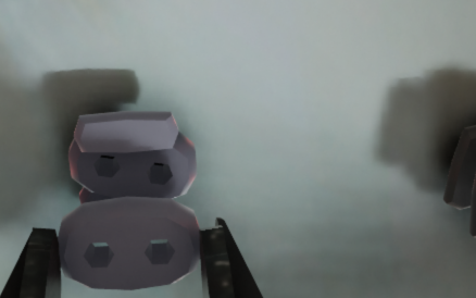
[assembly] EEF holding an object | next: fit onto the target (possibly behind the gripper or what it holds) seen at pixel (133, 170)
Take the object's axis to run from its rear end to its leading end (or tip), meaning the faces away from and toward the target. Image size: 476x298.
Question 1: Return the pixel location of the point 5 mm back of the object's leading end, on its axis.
(129, 247)
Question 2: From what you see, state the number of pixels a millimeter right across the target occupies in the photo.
5.9
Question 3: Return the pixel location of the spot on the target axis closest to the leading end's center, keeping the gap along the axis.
(133, 203)
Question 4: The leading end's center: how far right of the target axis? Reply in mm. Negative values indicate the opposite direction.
0
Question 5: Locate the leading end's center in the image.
(130, 233)
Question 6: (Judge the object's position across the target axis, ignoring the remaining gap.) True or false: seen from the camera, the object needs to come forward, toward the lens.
True
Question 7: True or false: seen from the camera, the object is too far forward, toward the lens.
False
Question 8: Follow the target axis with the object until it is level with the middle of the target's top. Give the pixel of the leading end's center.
(130, 198)
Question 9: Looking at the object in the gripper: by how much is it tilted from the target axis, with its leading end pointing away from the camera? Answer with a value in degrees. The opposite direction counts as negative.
+8
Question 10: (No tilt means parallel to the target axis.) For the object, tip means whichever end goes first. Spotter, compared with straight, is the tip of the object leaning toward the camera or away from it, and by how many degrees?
Away from the camera, 8°
